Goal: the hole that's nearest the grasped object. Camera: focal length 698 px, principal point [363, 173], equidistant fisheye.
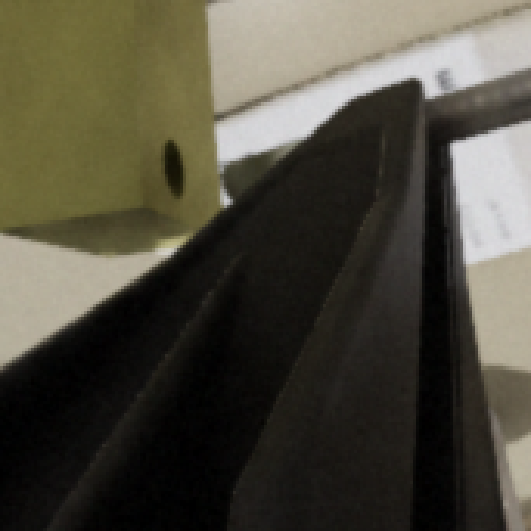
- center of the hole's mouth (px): [174, 168]
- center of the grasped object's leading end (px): [234, 183]
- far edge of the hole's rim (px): [183, 167]
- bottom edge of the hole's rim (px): [179, 199]
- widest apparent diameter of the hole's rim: 60 px
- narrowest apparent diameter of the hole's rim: 19 px
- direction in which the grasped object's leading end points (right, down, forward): [-0.88, 0.25, 0.40]
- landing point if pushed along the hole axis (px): [180, 191]

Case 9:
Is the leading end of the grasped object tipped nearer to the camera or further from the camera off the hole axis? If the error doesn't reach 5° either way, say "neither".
further

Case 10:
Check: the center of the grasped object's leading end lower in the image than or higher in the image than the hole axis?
lower
